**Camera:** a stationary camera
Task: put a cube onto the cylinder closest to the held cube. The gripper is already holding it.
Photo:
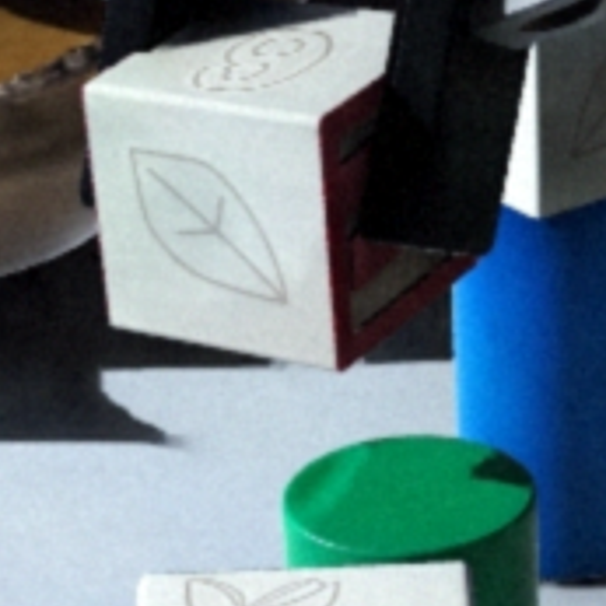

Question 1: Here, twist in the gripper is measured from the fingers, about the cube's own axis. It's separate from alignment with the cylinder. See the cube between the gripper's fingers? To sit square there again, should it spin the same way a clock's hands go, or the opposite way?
It should spin the opposite way to a clock's hands, by 5.0°.

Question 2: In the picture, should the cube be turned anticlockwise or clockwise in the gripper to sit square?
anticlockwise

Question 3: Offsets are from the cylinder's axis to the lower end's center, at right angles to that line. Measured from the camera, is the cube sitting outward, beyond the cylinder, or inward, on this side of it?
Outward

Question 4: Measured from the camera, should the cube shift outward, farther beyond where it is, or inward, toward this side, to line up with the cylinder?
Inward

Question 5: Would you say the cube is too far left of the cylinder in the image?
Yes
